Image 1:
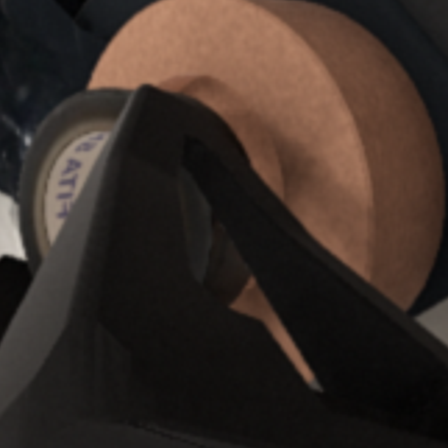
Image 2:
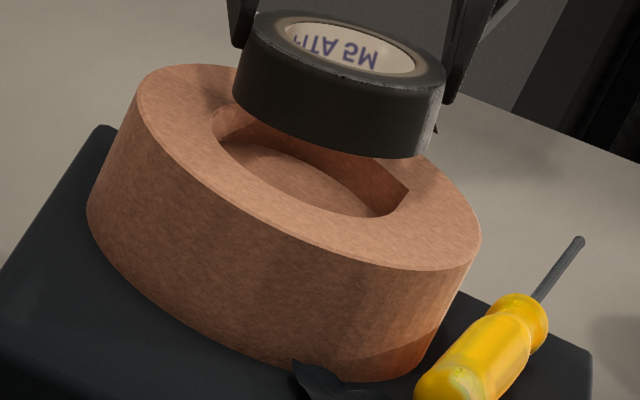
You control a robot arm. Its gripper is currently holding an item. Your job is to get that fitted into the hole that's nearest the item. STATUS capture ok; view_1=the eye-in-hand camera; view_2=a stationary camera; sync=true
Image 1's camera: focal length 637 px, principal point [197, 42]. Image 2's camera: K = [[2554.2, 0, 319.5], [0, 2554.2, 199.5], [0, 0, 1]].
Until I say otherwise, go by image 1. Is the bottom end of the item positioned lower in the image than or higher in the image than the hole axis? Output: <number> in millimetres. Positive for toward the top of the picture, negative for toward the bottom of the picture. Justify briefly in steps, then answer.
Leading end at [157, 212], hole at [191, 190]
Gap along the axis ≈ 11.7 mm
Pushed straight in, it lands at [195, 202]
Its miss has a component of 13.3 px toward the bottom of the picture
Scale that way ≈ 4.54 px/mm
Offset = 13.3 / 4.54 = 2.9 mm
Answer: -2.9
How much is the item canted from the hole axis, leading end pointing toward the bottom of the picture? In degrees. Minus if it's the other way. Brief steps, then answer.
Leading end at [157, 212]
10 mm back along its center line: [127, 220]
If it were straight, that would be at [121, 222]
The difference has a component of 0.2 px toward the top of the picture
At about 5.14 px/mm, that's 0.2 / 5.14 = 0.0 mm
Its rear end leans asin(0.0 / 10) = 0° that way
Answer: 0
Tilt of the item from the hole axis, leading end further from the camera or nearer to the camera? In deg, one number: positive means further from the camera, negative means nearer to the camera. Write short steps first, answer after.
If it were straight, the item would be seen about 48° from end-on
It's seen about 39° from end-on
Its rear end leans 48 - 39 = 9° nearer to the camera, so its leading end points further from the camera
Answer: 9
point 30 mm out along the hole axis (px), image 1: [85, 215]
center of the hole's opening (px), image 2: [312, 160]
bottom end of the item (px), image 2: [337, 117]
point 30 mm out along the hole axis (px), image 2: [364, 53]
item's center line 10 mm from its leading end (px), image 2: [348, 78]
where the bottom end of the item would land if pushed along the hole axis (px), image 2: [317, 158]
